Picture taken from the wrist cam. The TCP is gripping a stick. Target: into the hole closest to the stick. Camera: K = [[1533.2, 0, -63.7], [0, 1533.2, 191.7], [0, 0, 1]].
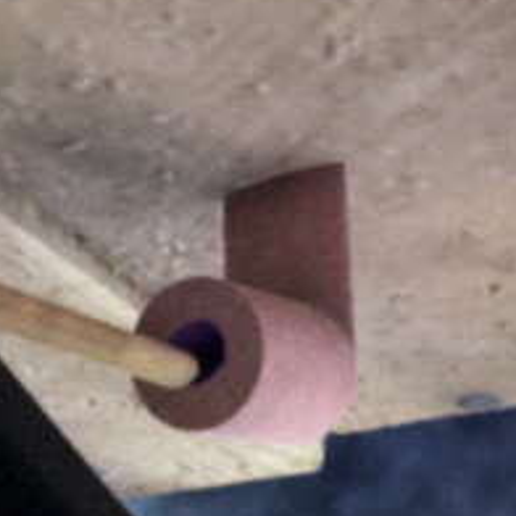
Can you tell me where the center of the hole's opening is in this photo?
(194, 353)
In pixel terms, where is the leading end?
(181, 370)
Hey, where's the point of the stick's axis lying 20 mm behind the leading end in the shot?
(74, 333)
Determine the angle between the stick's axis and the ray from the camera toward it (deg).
32
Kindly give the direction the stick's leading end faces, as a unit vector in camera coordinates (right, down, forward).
[0.62, 0.26, 0.74]
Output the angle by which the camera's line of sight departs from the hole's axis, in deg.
32
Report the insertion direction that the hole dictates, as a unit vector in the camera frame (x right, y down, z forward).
[0.65, 0.19, 0.74]
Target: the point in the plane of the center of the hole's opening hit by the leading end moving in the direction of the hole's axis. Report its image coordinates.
(186, 371)
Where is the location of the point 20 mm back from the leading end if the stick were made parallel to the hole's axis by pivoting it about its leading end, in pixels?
(68, 348)
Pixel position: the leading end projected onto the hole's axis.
(189, 352)
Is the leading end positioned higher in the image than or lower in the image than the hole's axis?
lower
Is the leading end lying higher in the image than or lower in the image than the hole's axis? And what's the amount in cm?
0.21 cm lower
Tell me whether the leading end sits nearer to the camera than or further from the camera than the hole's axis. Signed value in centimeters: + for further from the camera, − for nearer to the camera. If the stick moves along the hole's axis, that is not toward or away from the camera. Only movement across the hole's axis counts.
0.05
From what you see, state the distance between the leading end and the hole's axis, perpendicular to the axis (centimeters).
0.21
